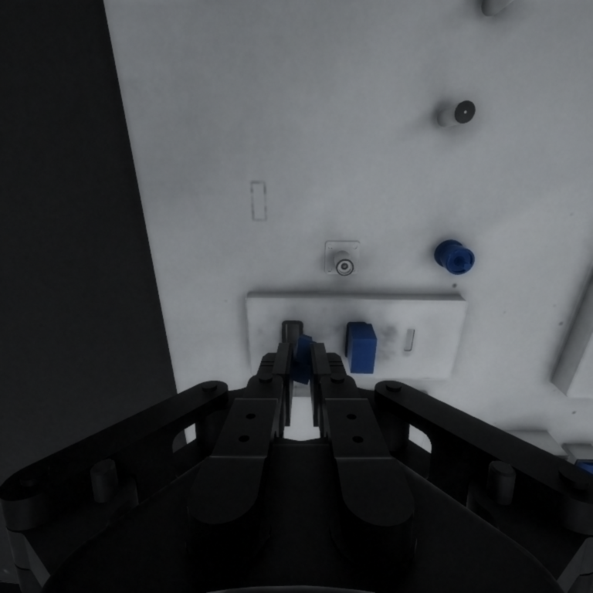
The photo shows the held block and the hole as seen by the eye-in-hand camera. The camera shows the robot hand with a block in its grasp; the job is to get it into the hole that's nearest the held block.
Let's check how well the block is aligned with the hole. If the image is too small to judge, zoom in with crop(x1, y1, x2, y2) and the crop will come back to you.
crop(240, 290, 360, 410)
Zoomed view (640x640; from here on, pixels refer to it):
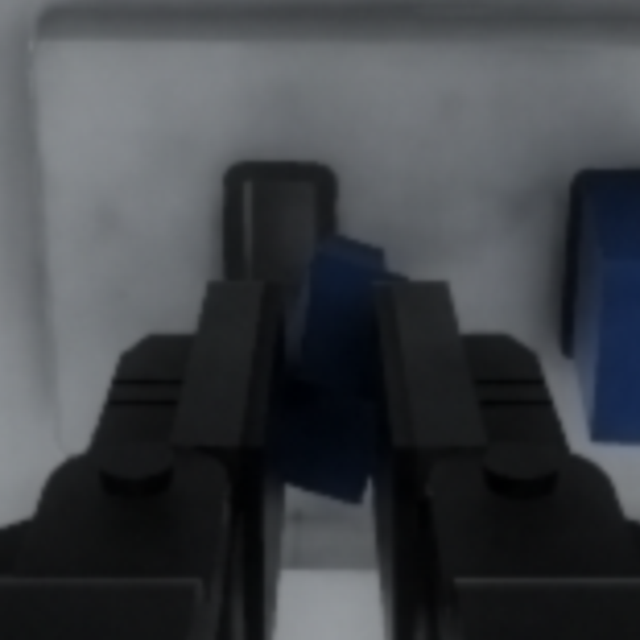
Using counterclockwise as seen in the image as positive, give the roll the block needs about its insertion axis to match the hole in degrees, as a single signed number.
17
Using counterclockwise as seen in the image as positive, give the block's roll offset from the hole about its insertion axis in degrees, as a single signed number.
-17
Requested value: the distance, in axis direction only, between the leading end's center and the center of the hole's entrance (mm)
7 mm
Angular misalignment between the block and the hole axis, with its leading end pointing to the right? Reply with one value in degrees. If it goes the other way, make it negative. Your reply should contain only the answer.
-1
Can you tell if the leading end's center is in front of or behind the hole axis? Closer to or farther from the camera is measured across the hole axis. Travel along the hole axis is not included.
behind
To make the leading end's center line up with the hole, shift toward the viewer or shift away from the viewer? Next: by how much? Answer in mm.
toward, 2 mm
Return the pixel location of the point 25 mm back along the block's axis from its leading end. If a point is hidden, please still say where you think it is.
[327, 433]
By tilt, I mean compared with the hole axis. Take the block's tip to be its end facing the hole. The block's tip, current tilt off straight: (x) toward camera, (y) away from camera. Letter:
y
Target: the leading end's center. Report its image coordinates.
[327, 319]
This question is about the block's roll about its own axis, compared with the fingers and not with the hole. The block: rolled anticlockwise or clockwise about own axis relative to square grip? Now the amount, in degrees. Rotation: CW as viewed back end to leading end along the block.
clockwise, 18 degrees
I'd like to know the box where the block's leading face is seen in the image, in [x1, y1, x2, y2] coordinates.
[270, 230, 385, 407]
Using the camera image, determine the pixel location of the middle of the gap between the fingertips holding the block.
[328, 414]
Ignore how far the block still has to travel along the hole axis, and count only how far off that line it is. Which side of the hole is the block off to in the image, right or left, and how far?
Right, 5 mm
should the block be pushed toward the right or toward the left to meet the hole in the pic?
toward the left
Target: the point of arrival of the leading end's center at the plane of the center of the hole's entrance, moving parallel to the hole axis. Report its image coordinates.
[328, 280]
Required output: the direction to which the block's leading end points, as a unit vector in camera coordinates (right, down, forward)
[0.01, -0.23, 0.97]
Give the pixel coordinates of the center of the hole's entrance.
[280, 262]
